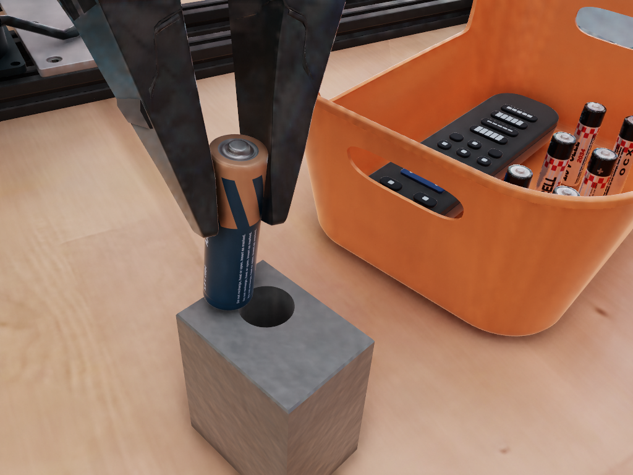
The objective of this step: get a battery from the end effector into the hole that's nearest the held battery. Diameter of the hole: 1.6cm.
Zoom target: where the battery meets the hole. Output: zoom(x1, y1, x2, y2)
zoom(110, 140, 340, 370)
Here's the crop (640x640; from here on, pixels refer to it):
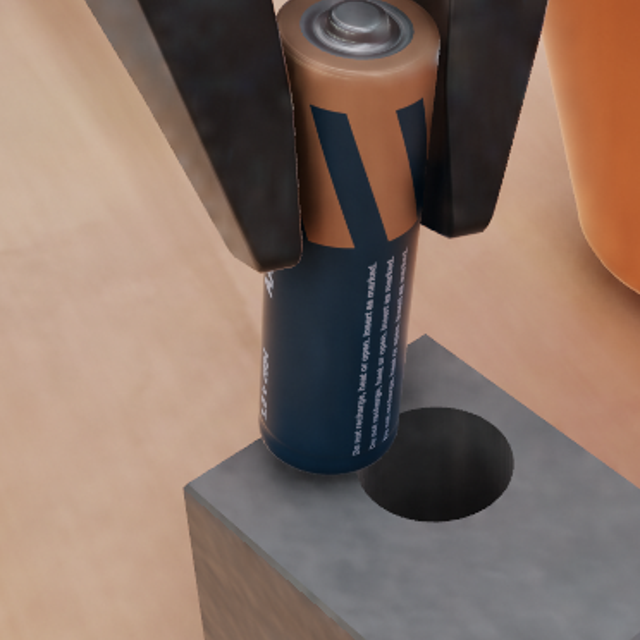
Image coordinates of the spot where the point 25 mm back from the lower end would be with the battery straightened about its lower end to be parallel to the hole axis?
[316, 238]
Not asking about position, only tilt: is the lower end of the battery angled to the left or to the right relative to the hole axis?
Left
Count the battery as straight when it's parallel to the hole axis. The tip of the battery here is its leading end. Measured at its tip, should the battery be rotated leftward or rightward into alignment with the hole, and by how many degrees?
Rightward, 5°
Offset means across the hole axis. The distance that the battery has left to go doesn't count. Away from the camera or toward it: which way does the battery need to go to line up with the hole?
toward
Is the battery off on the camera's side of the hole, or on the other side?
the other side
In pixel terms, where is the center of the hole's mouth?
[435, 462]
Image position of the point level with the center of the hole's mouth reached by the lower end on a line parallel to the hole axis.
[328, 435]
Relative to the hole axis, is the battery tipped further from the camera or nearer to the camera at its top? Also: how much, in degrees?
1° nearer
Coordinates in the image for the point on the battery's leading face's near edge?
[328, 478]
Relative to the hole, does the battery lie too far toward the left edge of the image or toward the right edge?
It lies too far toward the left edge.
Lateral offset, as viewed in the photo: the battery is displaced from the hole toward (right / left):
Left
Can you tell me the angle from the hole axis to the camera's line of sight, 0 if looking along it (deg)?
43
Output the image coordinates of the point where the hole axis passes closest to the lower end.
[435, 453]
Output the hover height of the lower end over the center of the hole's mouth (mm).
1.3
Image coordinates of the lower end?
[328, 426]
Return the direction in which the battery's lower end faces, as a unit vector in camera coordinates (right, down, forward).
[-0.14, 0.75, 0.65]
